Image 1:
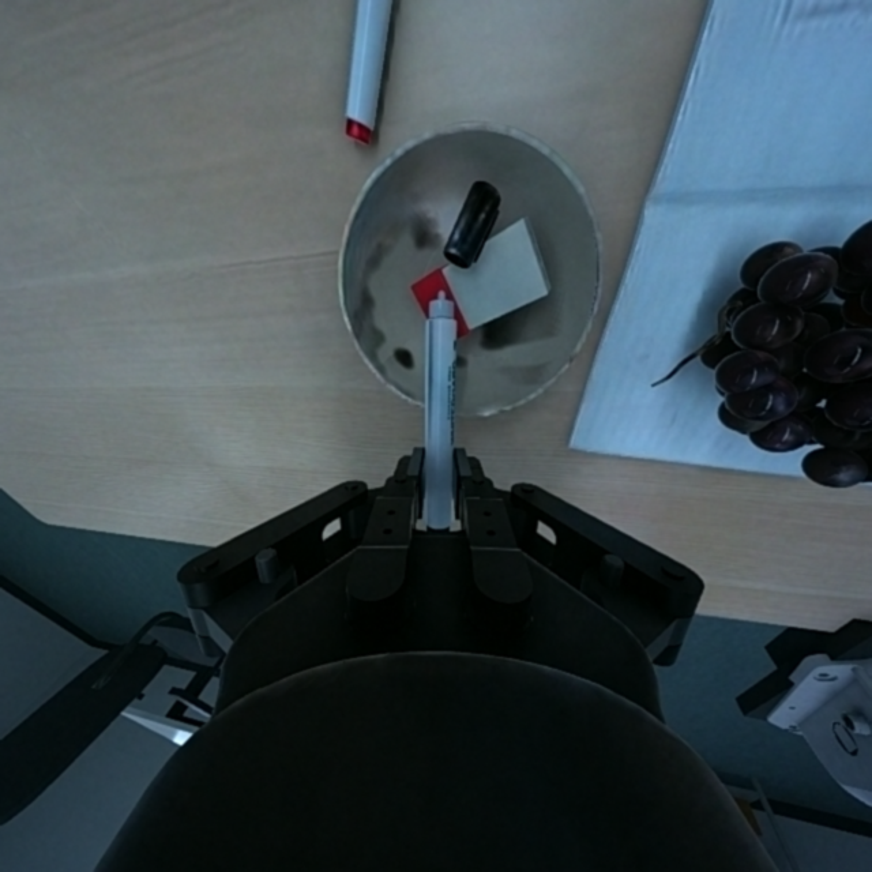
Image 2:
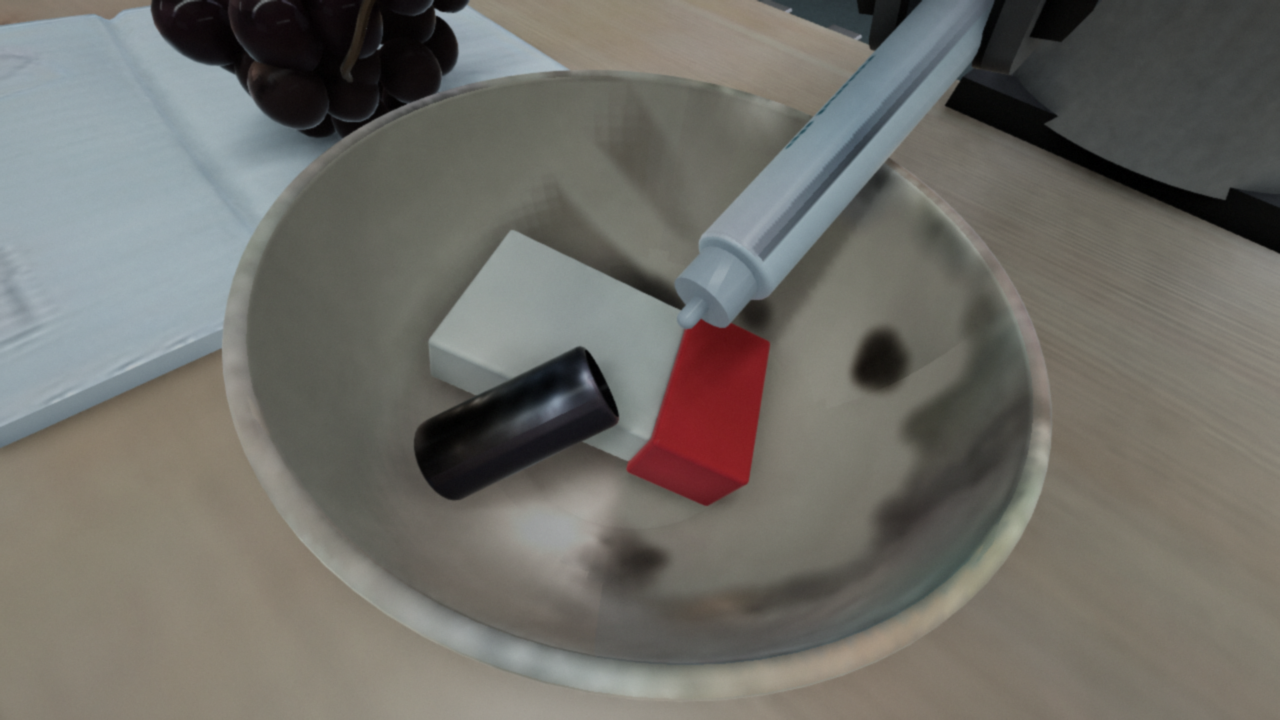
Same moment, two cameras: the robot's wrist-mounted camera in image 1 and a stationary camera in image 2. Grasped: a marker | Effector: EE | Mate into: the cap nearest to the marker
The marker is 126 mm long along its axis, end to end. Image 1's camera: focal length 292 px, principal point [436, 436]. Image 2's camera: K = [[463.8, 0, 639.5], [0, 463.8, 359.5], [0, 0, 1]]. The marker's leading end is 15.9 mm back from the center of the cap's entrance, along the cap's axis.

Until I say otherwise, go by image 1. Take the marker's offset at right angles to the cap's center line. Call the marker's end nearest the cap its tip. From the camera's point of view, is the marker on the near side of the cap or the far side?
The near side.
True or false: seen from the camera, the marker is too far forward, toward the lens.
True
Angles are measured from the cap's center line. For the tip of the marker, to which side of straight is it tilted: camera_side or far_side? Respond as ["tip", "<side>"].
["tip", "far_side"]
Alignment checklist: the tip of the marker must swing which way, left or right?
right
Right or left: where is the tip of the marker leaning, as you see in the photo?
left
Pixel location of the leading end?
[441, 290]
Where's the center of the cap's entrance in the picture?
[456, 260]
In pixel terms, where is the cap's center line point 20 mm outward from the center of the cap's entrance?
[437, 301]
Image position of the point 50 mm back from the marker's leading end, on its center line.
[440, 397]
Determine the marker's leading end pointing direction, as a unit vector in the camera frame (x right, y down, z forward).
[0.01, -0.98, -0.22]
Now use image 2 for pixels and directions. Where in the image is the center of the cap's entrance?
[601, 383]
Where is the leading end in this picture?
[680, 326]
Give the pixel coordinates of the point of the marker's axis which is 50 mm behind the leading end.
[857, 129]
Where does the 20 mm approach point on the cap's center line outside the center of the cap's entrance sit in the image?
[708, 331]
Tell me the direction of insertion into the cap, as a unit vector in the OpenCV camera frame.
[-0.90, 0.44, 0.03]
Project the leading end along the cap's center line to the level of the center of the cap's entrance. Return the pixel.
[591, 369]
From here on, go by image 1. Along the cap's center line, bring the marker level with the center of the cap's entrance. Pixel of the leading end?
[457, 257]
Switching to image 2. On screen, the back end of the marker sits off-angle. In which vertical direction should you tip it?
Down
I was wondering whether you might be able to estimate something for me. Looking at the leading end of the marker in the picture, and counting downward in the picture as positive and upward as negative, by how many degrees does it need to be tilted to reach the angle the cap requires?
-21.4°
